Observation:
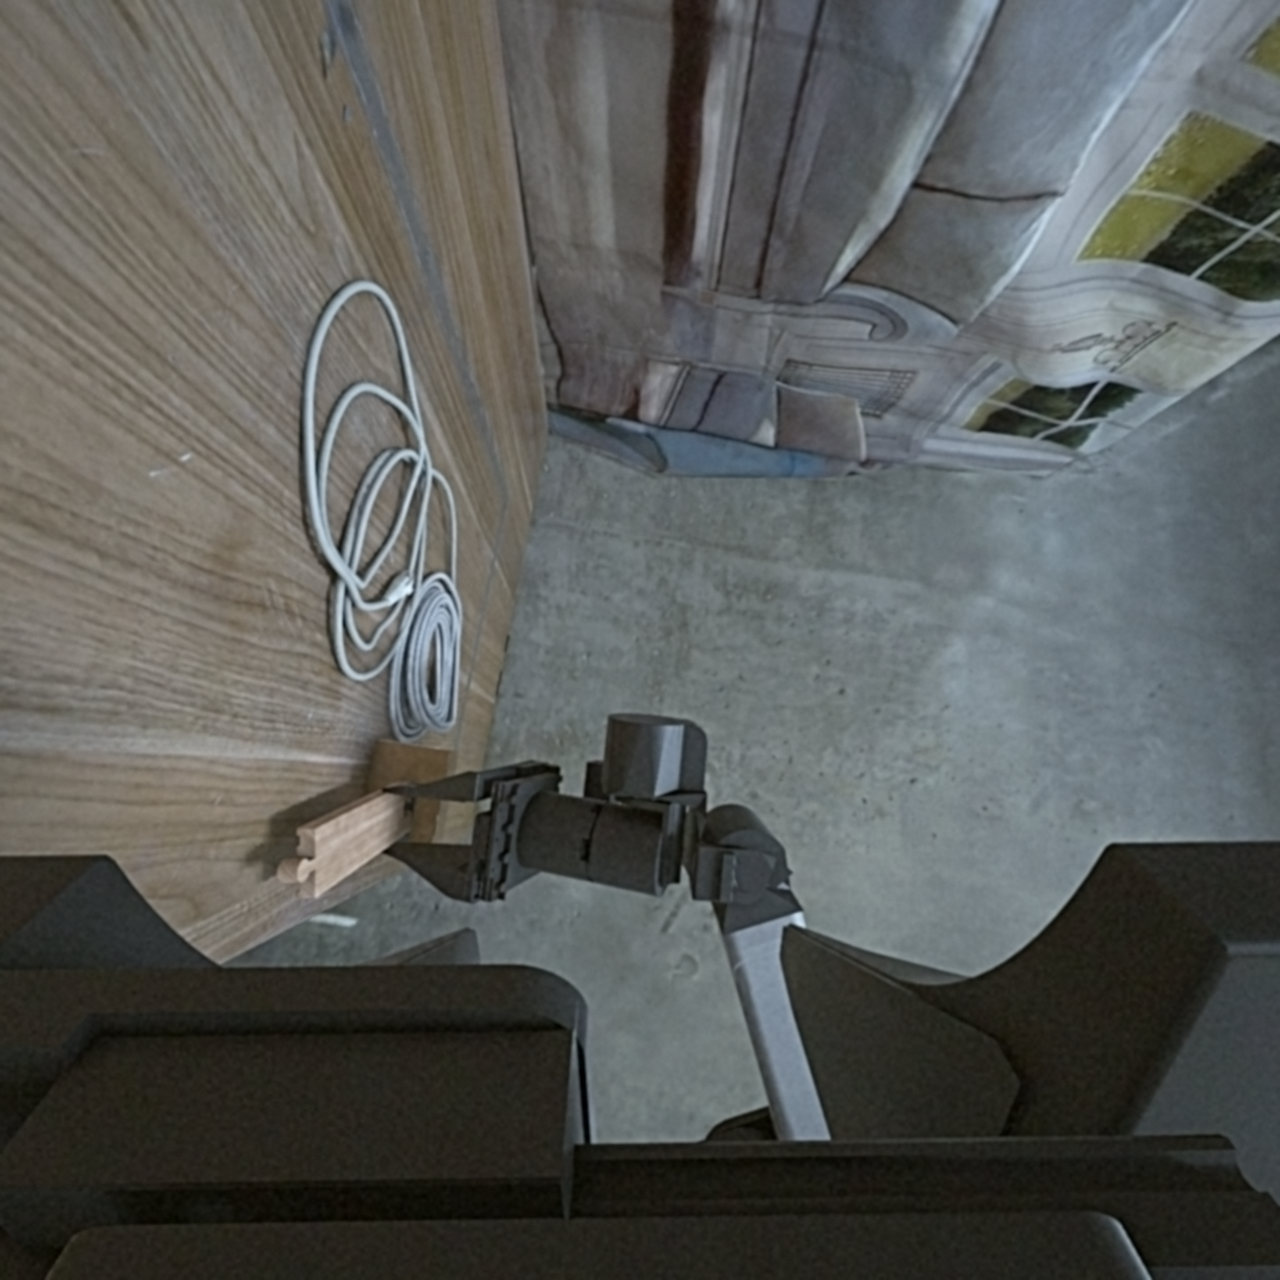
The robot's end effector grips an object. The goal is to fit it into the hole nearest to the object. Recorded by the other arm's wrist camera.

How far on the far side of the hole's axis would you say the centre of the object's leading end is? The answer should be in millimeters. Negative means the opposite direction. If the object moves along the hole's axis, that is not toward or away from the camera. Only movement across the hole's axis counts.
-3.6

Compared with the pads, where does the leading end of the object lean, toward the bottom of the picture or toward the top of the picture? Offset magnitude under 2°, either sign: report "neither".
neither

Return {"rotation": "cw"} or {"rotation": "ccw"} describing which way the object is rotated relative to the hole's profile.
{"rotation": "ccw"}

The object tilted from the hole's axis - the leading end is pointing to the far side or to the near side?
near side

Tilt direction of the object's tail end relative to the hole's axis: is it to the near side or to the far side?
far side

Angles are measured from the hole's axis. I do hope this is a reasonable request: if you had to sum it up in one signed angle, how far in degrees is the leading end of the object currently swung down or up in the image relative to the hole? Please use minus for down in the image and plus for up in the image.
+5°

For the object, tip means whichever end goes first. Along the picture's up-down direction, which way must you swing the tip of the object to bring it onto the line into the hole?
Downward

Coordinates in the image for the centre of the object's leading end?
(404, 805)

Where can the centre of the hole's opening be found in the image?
(404, 812)

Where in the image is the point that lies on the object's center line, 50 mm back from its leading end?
(378, 820)

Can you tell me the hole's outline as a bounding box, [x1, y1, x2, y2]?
[391, 786, 417, 839]

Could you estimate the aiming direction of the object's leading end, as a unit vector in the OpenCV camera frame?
[-0.01, 0.05, 1.00]

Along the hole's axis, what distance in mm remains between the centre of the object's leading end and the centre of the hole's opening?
Unclear from this far: about 0 to 50 mm. A closer look would settle it.

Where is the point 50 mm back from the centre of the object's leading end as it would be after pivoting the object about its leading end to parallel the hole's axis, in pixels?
(383, 812)

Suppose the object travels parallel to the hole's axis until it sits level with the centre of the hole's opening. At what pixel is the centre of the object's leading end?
(407, 804)
